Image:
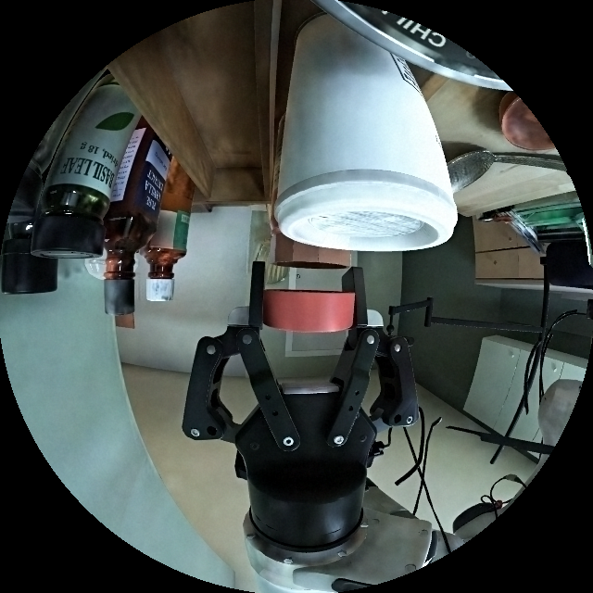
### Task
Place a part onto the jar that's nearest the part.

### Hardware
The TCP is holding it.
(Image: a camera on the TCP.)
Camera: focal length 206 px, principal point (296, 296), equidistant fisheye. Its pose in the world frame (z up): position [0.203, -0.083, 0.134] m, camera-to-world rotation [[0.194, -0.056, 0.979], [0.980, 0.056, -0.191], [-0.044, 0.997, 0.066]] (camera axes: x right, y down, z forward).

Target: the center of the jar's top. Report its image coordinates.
(310, 265)
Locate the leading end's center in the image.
(307, 290)
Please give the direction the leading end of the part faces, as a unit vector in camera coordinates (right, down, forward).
[0.03, -1.00, -0.05]
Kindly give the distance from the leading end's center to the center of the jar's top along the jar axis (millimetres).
15.5 mm
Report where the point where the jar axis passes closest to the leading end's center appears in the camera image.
(308, 290)
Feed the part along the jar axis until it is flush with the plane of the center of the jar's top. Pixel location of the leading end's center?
(309, 265)
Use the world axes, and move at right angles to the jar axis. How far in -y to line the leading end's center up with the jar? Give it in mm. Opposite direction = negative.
0.0
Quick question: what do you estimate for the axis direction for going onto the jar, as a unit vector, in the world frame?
[0.00, 0.00, -1.00]
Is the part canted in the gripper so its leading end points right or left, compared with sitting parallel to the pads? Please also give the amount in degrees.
left, 1°
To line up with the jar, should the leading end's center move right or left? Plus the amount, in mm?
right, 0.6 mm
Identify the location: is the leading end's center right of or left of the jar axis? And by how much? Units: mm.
left, 0.6 mm
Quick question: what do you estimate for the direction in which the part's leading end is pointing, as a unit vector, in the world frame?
[0.01, -0.02, -1.00]
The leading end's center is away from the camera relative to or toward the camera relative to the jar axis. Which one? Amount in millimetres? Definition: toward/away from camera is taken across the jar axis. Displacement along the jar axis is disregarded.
Can't tell exactly from this view: somewhere between 25.0 mm toward and 5.0 mm away. I'd look again from closer, or from another side.
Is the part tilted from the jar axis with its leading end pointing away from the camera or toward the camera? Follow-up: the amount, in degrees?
away, 1°
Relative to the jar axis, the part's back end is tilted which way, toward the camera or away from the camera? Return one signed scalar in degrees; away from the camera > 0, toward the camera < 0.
-1
